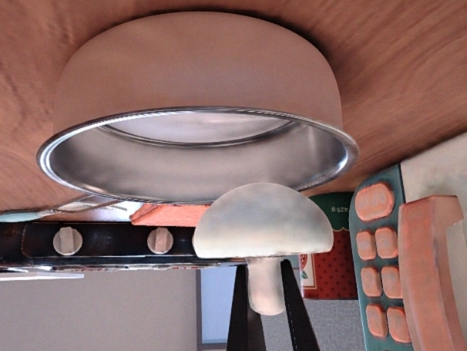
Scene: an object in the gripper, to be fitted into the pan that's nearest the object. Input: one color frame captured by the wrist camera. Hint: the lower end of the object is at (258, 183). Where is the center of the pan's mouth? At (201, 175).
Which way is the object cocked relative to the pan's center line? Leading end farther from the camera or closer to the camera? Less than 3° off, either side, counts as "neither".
closer
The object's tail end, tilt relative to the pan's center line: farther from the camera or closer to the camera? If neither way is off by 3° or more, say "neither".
farther
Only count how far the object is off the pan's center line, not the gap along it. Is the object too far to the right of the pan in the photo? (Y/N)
Y
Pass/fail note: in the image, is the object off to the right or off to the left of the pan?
Off to the right
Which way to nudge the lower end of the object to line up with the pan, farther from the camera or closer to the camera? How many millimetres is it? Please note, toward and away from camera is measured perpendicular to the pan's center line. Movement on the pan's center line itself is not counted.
closer, 5 mm
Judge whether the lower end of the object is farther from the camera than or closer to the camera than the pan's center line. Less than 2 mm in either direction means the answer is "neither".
farther
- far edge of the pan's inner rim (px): (210, 203)
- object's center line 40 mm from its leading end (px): (266, 305)
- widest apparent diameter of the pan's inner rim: 300 px
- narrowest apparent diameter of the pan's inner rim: 88 px
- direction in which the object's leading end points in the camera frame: [-0.05, -0.98, 0.18]
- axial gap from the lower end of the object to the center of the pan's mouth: 2 mm
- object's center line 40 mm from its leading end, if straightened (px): (266, 306)
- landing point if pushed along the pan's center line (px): (257, 176)
